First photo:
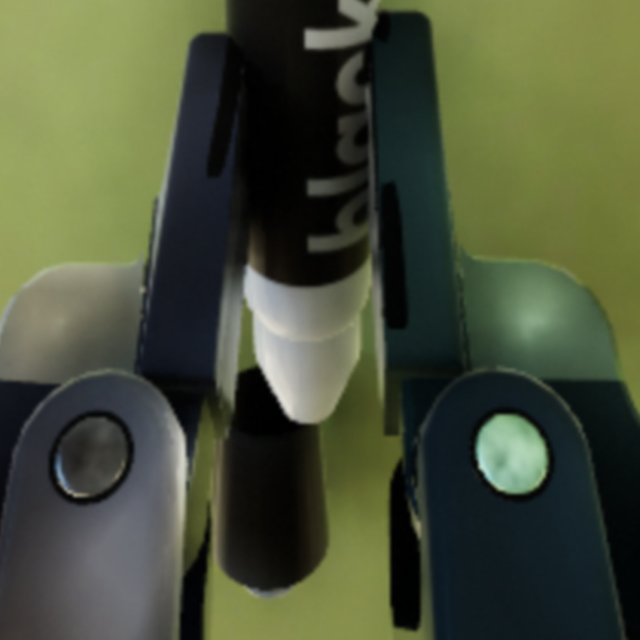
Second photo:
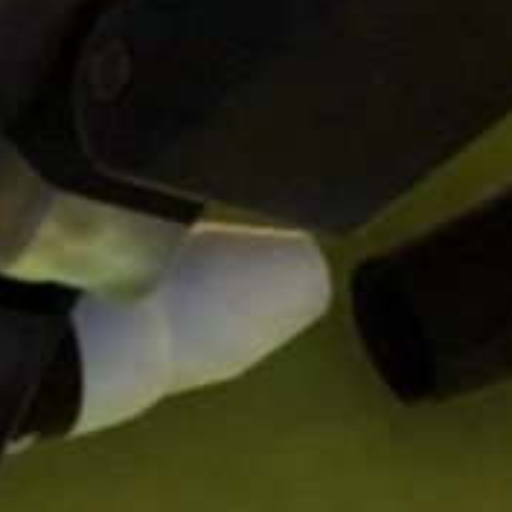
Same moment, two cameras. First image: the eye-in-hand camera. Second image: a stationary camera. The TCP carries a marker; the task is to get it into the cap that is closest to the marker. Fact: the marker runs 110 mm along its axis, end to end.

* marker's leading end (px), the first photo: (308, 397)
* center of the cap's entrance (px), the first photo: (267, 400)
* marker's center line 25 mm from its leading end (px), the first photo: (306, 258)
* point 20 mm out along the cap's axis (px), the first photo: (265, 279)
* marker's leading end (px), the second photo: (307, 275)
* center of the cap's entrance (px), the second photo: (395, 334)
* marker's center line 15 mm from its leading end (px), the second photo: (165, 312)
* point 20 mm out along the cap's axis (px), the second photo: (207, 418)
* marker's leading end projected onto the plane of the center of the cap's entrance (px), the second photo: (355, 253)
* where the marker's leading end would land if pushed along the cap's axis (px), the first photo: (308, 429)
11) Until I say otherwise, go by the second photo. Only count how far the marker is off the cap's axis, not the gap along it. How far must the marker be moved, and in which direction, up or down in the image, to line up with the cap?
8.2 mm down
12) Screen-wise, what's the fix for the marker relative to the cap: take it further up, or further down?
Take it further down on the screen.
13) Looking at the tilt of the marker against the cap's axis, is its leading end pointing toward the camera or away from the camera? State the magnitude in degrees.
7.5° away
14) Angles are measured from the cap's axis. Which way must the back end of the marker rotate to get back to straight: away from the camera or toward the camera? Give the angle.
Away from the camera, 7.5°
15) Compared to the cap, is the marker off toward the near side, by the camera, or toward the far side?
Toward the far side, 1.1 mm.
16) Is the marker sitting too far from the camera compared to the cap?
Yes
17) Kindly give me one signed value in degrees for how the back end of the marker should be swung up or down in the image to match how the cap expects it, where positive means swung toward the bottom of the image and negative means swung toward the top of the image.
+8.0°
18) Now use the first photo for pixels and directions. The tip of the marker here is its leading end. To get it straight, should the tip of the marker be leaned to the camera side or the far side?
Lean it 10.9° to the camera side.
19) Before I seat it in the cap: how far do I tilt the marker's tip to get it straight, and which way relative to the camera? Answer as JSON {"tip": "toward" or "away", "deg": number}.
{"tip": "toward", "deg": 10.9}
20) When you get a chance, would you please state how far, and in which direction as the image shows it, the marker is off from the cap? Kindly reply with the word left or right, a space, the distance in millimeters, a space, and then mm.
right 6.0 mm
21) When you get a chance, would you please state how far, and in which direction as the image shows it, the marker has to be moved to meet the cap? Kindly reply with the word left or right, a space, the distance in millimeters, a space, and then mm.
left 6.0 mm
